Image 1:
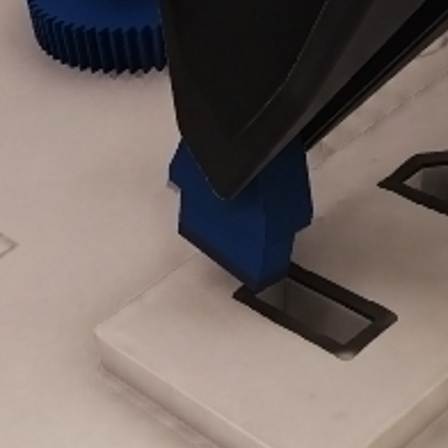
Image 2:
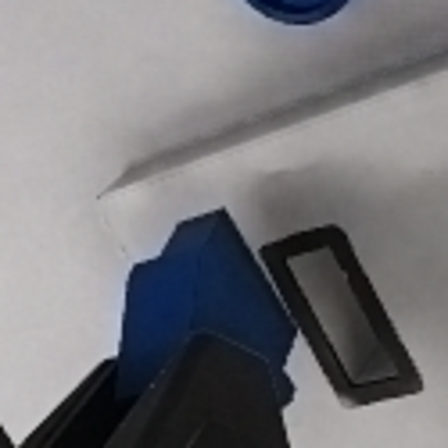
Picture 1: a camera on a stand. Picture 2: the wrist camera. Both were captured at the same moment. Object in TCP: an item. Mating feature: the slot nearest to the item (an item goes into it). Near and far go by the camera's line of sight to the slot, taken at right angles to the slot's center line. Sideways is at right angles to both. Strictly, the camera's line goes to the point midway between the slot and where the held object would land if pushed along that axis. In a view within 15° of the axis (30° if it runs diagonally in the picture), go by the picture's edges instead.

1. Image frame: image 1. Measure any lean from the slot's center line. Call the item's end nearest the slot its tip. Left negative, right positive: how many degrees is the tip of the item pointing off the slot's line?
-11°
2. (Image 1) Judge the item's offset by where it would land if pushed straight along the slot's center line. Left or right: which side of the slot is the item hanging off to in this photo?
left
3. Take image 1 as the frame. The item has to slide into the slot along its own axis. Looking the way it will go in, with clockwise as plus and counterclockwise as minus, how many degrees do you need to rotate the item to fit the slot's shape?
-3°
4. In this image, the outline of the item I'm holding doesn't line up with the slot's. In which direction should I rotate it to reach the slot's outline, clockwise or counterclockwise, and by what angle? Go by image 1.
Counterclockwise, 3°.
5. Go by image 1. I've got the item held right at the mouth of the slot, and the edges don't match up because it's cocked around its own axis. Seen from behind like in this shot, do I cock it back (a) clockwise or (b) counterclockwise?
b
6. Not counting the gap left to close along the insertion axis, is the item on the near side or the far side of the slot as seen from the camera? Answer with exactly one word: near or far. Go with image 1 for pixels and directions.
far
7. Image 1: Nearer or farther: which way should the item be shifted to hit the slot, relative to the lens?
Nearer
